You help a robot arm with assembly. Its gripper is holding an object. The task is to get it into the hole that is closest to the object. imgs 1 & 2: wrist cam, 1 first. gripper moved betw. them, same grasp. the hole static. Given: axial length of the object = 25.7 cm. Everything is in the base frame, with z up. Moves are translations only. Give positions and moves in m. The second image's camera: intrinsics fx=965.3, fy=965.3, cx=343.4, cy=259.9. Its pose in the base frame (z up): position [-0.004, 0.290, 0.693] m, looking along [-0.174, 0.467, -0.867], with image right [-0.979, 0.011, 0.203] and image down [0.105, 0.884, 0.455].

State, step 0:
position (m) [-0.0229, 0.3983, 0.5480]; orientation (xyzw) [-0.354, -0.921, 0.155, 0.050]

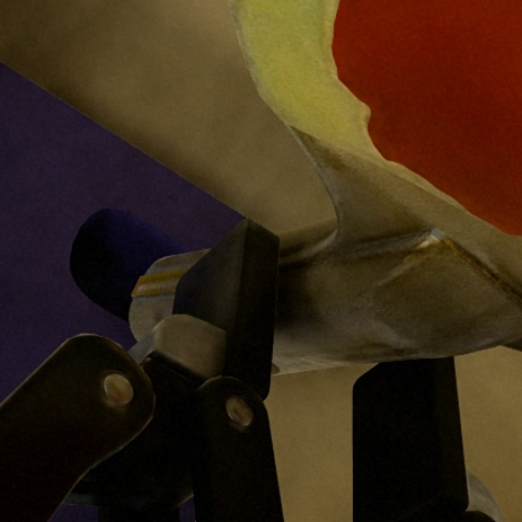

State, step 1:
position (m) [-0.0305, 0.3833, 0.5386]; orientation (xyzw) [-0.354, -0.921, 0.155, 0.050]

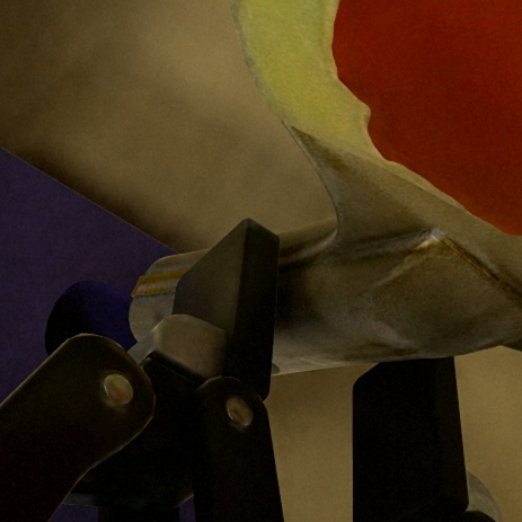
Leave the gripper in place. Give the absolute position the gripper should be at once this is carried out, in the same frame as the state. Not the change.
[-0.0305, 0.3833, 0.5386]
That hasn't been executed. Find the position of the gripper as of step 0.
[-0.0229, 0.3983, 0.5480]
